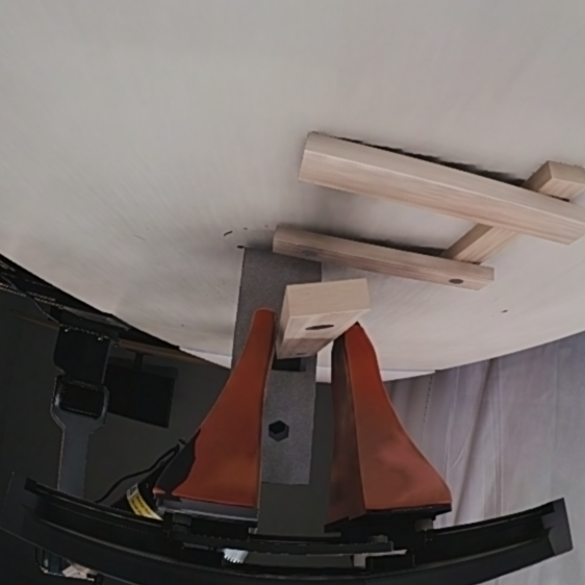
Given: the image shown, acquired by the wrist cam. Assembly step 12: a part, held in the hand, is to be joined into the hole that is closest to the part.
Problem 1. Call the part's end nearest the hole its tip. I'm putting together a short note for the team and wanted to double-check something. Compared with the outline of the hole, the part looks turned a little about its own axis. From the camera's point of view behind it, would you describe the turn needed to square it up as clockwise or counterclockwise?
Clockwise
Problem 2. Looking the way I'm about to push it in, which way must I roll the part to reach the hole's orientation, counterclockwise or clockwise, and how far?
Clockwise, 10°.
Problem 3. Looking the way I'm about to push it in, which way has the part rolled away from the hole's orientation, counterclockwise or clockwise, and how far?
Counterclockwise, 10°.
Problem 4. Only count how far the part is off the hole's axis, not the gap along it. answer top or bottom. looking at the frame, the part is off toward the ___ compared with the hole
top
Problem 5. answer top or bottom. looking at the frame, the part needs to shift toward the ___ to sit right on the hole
bottom
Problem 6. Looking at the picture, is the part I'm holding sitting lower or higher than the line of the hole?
higher
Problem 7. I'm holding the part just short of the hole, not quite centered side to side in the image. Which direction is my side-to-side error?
Rightward.
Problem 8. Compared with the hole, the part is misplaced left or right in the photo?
Right
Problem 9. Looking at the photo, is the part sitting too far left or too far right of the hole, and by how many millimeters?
Too far right, 4.9 mm
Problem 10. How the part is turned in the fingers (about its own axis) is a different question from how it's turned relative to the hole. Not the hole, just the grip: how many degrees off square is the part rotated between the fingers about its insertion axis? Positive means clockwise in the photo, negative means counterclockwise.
-10°
